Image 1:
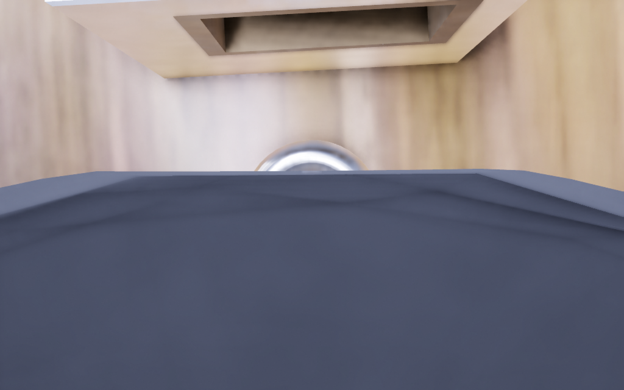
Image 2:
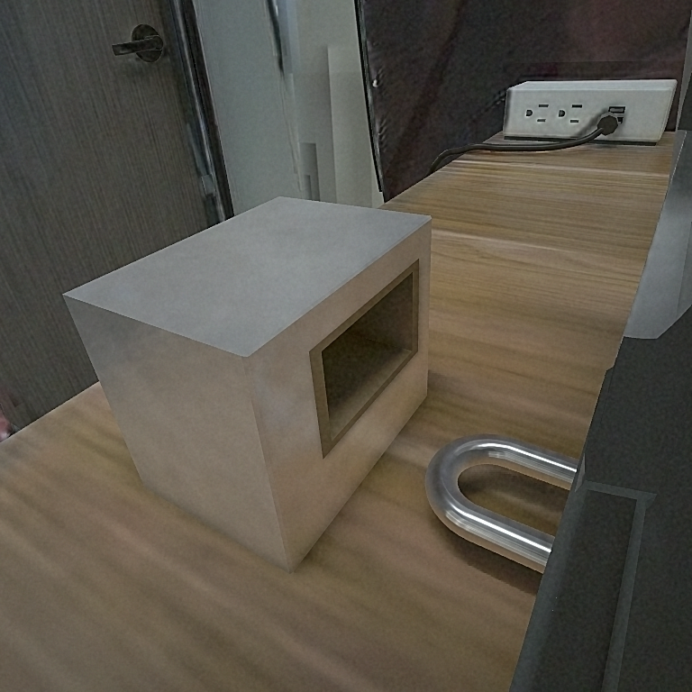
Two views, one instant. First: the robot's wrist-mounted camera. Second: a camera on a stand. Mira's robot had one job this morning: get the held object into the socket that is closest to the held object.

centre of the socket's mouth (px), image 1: (327, 31)
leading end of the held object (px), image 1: (307, 139)
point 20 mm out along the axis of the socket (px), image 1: (332, 134)
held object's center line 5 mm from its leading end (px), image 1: (309, 160)
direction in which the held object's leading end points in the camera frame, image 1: [-0.05, -1.00, -0.01]
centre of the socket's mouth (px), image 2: (374, 351)
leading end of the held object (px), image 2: (430, 462)
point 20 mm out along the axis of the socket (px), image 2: (446, 372)
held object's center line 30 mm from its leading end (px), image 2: (549, 507)
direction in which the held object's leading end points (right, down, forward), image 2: [-0.84, -0.24, 0.48]
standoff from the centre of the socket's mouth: 18.9 mm
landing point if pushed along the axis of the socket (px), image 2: (368, 437)
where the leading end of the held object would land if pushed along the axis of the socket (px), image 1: (303, 60)

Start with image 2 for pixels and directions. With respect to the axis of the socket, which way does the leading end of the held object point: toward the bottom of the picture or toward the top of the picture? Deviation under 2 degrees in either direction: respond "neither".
neither

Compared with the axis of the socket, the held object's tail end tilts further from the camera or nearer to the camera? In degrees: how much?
0 degrees

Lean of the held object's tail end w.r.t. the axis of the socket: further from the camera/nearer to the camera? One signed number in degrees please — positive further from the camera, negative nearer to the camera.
0

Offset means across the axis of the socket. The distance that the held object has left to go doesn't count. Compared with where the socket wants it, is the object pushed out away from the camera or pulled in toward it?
Pushed out
